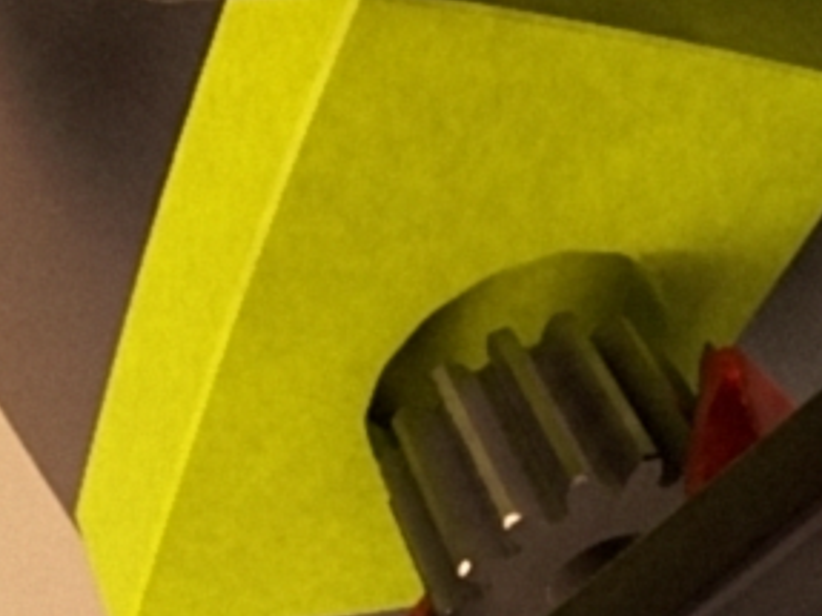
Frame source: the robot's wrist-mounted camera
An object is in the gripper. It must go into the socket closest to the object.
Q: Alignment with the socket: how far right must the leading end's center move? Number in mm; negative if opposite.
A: 2.9
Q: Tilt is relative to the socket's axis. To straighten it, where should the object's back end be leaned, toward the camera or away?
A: It should be leaned away from the camera.
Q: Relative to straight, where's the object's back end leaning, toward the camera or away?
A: It's leaning toward the camera.
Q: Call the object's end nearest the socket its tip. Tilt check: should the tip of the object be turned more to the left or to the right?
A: left
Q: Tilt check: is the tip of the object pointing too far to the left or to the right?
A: right
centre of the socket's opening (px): x=522, y=377
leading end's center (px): x=528, y=430
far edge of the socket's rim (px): x=564, y=450
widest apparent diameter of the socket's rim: 333 px
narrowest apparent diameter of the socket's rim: 188 px
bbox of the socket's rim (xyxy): [364, 250, 668, 486]
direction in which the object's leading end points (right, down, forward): [-0.39, -0.73, 0.56]
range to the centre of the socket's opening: 17.8 cm
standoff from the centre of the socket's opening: 8.4 mm
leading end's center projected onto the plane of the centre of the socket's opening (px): x=502, y=385
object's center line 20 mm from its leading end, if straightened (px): x=597, y=545
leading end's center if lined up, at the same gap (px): x=548, y=421
